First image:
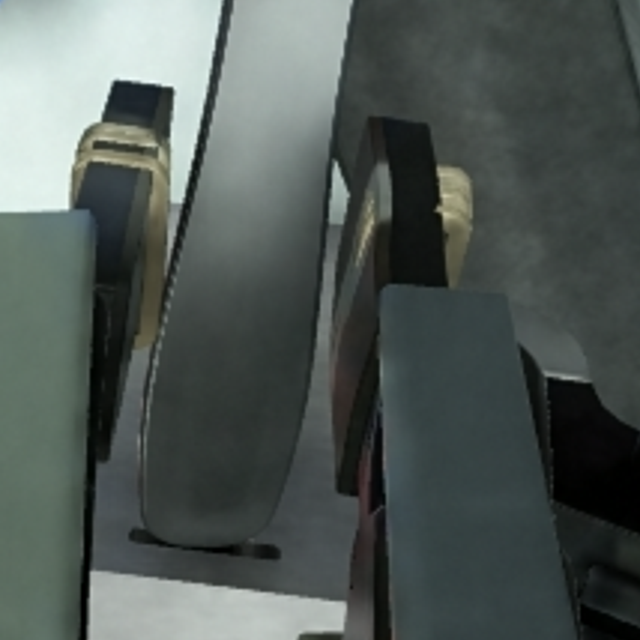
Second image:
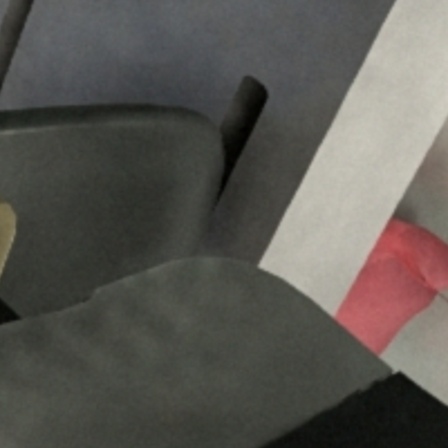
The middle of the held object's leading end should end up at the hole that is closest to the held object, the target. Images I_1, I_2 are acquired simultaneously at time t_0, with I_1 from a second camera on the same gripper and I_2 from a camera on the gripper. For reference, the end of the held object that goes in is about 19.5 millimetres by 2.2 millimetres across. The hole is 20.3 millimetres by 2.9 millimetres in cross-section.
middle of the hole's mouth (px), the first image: (204, 544)
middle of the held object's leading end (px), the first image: (201, 543)
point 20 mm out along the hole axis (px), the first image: (225, 423)
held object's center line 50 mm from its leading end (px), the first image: (257, 214)
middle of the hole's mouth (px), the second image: (209, 184)
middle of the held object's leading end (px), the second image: (207, 204)
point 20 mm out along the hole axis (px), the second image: (22, 216)
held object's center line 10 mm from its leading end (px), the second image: (120, 221)
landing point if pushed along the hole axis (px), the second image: (218, 202)
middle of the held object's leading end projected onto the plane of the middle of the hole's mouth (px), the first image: (199, 551)

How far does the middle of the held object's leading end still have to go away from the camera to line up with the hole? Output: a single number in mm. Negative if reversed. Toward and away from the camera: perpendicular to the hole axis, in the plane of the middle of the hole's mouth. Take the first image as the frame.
1.6

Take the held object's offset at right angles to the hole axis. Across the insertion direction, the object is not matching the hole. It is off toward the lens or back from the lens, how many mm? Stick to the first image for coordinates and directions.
Toward the lens, 1.6 mm.

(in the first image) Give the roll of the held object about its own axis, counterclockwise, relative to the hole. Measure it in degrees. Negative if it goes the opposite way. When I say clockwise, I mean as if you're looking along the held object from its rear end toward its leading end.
9

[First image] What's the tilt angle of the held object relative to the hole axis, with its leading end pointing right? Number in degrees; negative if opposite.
0

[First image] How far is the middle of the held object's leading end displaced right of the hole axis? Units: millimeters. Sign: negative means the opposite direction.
-0.5

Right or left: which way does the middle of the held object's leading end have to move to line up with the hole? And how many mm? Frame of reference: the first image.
right, 0.5 mm

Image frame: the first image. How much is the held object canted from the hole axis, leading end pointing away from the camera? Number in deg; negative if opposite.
1
